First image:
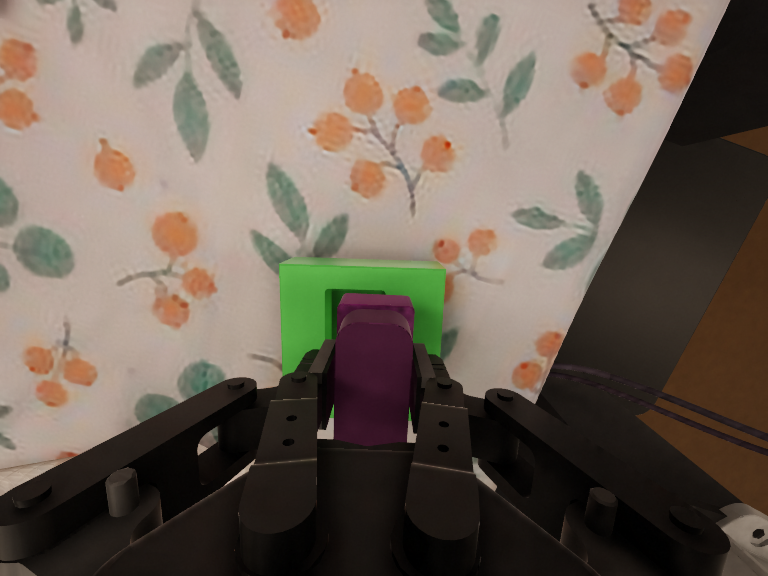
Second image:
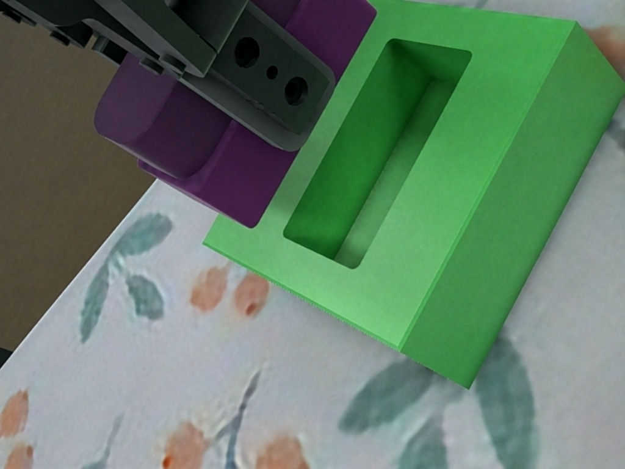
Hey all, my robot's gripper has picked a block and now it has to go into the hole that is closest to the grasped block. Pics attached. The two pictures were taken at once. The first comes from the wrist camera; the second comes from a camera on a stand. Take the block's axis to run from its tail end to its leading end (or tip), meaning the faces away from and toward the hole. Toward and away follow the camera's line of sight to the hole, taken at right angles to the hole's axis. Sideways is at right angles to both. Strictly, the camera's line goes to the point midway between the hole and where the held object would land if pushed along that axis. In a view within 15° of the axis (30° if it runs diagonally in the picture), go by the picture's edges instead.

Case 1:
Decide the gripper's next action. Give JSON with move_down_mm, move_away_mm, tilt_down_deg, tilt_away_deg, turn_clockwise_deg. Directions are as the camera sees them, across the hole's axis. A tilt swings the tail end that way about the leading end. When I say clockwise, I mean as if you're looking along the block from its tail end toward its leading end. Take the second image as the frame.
{"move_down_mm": -6.6, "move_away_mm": -10.4, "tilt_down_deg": 0, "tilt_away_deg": -1, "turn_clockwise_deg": -1}
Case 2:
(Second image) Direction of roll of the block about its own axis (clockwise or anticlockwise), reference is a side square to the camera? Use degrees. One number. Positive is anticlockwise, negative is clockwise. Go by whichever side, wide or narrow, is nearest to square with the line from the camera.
+11.6
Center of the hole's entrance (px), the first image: (354, 346)
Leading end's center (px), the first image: (374, 358)
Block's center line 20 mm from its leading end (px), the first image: (373, 378)
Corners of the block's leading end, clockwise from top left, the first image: (342, 292), (411, 295), (403, 418), (339, 416)
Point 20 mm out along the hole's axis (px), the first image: (350, 361)
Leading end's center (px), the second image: (281, 108)
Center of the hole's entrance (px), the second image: (373, 147)
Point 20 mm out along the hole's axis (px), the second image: (327, 110)
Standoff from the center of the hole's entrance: 24.2 mm
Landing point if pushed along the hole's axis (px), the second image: (338, 151)
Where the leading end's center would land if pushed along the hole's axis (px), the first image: (375, 340)
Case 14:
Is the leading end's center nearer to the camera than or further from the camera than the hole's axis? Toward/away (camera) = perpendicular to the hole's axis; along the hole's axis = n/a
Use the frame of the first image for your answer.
Nearer
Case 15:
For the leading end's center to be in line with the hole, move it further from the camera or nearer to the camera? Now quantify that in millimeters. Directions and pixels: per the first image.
5.7 mm further
